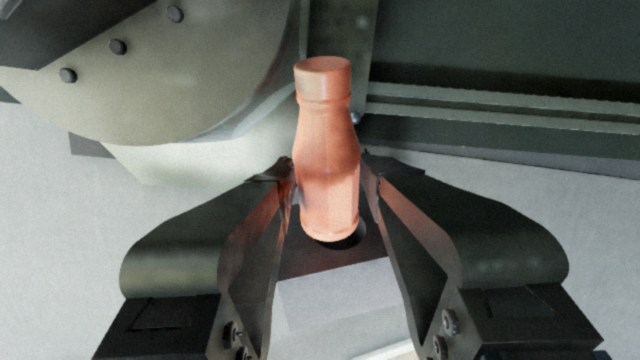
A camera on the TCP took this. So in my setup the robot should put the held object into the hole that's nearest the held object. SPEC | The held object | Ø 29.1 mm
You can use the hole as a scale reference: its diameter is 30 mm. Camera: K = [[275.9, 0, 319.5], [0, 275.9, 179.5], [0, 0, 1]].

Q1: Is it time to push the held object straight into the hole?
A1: Not yet. Move the held object 4 mm right and 5 mm away from the camera. Then guide it straight in.
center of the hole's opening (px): (338, 227)
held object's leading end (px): (329, 220)
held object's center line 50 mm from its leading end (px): (324, 132)
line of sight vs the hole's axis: 42.0°
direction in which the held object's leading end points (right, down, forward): [0.06, 0.78, 0.62]
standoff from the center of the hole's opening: 11 mm
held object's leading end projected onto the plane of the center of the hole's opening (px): (330, 235)
